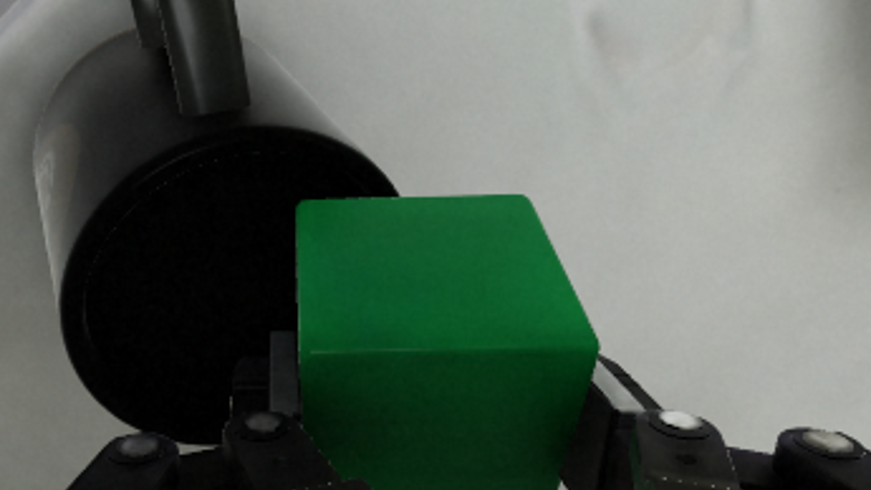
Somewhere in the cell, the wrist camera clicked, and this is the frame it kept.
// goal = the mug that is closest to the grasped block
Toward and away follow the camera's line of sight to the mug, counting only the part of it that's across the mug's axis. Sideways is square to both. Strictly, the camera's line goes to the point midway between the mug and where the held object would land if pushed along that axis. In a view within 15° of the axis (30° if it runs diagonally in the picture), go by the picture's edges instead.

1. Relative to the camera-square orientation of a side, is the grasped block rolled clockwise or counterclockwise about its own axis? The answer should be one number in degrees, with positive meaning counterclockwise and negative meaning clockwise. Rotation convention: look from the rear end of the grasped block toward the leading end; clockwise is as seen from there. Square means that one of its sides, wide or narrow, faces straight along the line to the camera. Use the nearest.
-13

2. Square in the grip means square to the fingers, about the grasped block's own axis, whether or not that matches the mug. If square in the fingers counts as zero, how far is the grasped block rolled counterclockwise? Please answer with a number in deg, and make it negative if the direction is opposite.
1

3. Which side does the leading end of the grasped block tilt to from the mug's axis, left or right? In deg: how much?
right, 17°

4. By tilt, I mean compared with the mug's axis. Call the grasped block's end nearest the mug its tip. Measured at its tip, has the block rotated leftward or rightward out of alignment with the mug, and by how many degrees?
Rightward, 17°

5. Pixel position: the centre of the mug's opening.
(251, 310)

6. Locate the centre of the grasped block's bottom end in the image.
(404, 286)

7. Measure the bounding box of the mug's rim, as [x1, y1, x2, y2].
[82, 153, 404, 437]

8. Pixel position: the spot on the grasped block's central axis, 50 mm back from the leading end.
(437, 451)

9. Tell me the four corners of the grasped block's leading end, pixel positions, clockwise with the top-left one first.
(295, 197), (529, 190), (496, 363), (298, 367)

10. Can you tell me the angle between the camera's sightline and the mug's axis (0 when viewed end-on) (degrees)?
36°

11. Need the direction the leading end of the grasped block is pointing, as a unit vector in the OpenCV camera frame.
[0.01, -0.62, 0.78]

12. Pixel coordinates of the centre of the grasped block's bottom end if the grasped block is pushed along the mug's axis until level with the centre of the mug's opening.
(388, 268)

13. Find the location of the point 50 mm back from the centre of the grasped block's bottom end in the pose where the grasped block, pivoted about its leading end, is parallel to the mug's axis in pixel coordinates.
(519, 426)
